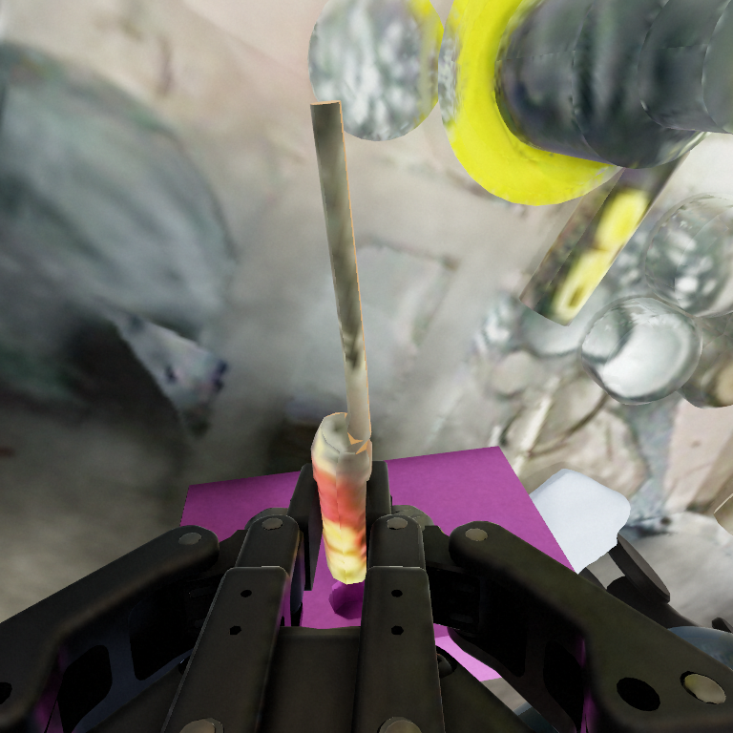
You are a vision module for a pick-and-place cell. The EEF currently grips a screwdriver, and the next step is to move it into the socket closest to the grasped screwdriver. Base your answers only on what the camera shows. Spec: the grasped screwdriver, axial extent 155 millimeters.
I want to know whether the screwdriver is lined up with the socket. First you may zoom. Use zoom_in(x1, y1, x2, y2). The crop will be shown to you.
zoom_in(210, 370, 550, 710)
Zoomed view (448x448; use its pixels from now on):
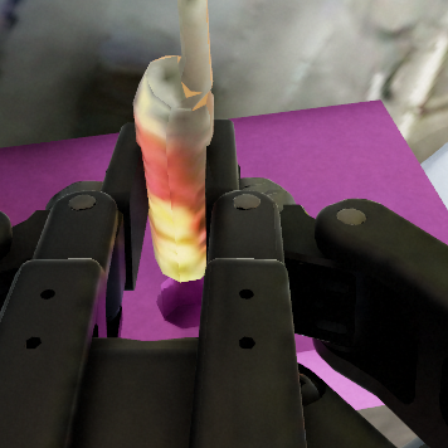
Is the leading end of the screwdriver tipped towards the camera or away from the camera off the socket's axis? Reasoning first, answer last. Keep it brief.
If it were straight, the screwdriver would be seen about 38° from end-on
It's seen about 30° from end-on
Its tail end leans 38 - 30 = 8° towards the camera, so its leading end points away from the camera
Answer: Away
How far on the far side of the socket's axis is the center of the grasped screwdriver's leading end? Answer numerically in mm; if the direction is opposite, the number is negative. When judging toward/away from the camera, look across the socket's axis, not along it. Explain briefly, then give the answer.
Leading end at (186, 252), socket at (188, 297)
Gap along the axis ≈ 23.8 mm
Pushed straight in, it lands at (189, 303)
Its miss has a component of 6.2 px towards the camera
Scale that way ≈ 2.96 px/mm
Offset = 6.2 / 2.96 = 2.1 mm
Answer: -2.1
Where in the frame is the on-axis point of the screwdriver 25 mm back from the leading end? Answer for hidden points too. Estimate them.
(180, 201)
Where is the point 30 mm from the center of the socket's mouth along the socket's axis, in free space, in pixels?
(183, 231)
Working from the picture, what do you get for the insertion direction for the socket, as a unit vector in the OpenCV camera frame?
[0.03, 0.87, 0.50]
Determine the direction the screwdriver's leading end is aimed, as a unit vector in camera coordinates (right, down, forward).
[0.04, 0.78, 0.62]
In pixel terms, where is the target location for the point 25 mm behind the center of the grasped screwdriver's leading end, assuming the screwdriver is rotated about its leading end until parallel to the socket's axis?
(181, 190)
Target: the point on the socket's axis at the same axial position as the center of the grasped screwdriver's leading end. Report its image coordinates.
(184, 246)
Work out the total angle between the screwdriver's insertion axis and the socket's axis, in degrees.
8 deg
